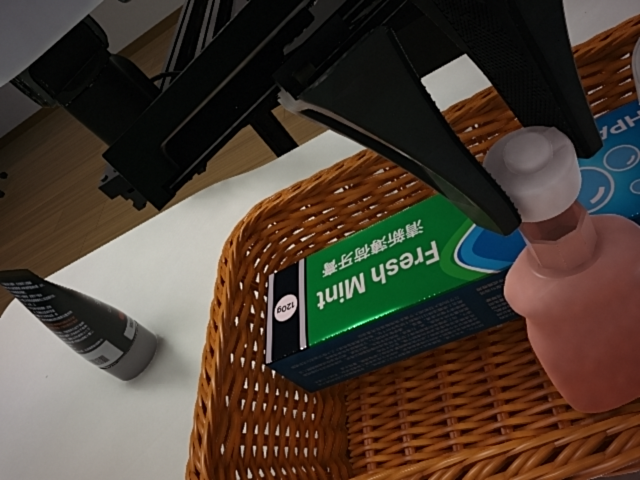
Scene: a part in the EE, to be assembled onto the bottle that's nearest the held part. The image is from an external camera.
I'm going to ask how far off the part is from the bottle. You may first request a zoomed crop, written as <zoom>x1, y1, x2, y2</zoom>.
<zoom>450, 130, 610, 290</zoom>
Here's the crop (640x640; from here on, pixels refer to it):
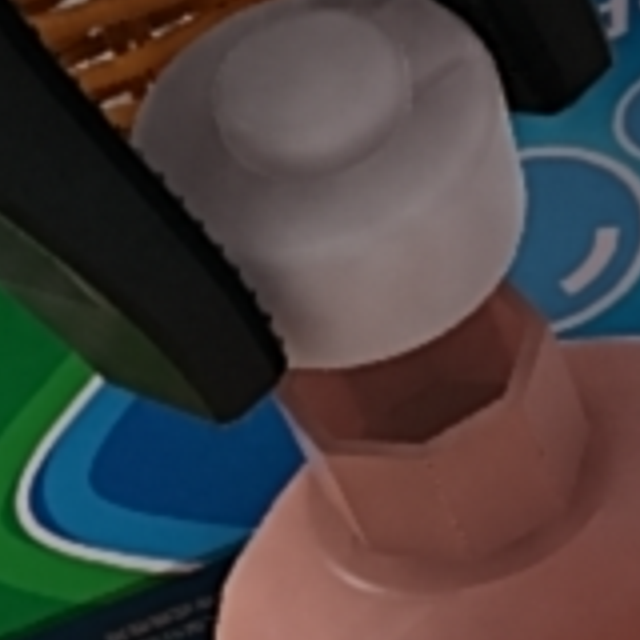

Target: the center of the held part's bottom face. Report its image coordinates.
(344,233)

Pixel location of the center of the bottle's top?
(405,358)

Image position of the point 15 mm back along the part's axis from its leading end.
(301,111)

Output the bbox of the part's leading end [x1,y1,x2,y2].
[174, 99, 528, 375]

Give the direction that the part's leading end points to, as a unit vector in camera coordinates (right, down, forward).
[0.48, 0.51, 0.71]

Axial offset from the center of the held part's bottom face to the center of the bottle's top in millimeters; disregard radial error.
10.1 mm

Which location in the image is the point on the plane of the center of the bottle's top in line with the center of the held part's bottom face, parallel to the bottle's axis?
(382,317)

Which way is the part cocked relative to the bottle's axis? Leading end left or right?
Left

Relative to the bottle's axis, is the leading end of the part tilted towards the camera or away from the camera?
Away

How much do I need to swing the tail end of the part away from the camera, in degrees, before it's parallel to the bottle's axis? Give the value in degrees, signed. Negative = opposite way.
8

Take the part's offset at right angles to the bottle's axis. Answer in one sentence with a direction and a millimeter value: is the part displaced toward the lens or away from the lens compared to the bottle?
It is displaced 4.9 mm away from the lens.
